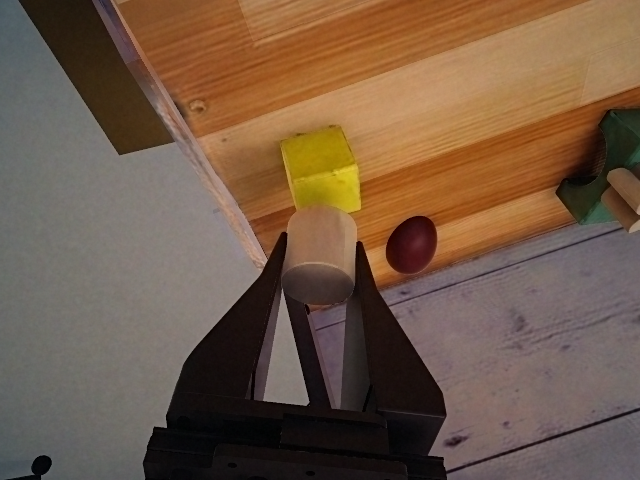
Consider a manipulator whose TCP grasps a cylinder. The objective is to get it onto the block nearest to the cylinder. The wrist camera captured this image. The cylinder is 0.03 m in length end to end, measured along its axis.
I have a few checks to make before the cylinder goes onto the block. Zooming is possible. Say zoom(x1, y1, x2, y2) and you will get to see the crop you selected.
zoom(210, 130, 410, 330)
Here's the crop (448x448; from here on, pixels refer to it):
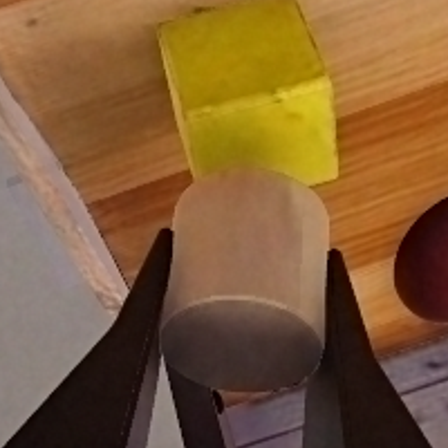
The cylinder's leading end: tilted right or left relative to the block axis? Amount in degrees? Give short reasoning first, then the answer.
Leading end at (251, 218)
20 mm back along its center line: (244, 303)
If it were straight, that would be at (279, 300)
The difference has a component of 33.5 px left
At about 5.69 px/mm, that's 33.5 / 5.69 = 5.9 mm
Its tail end leans asin(5.9 / 20) = 17° that way, so its leading end points right
Answer: right, 17 deg
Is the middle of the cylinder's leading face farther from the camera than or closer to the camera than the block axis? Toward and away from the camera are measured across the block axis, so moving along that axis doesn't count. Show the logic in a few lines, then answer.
Leading end at (251, 218), block at (265, 151)
Gap along the axis ≈ 16.4 mm
Pushed straight on, it lands at (231, 157)
Its miss has a component of 6.0 px closer to the camera
Scale that way ≈ 3.48 px/mm
Offset = 6.0 / 3.48 = 1.7 mm
Answer: closer
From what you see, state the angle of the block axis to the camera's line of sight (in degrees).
47 deg
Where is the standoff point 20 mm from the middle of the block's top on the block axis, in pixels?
(292, 226)
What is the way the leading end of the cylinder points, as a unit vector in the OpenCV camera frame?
[0.07, -0.76, 0.64]
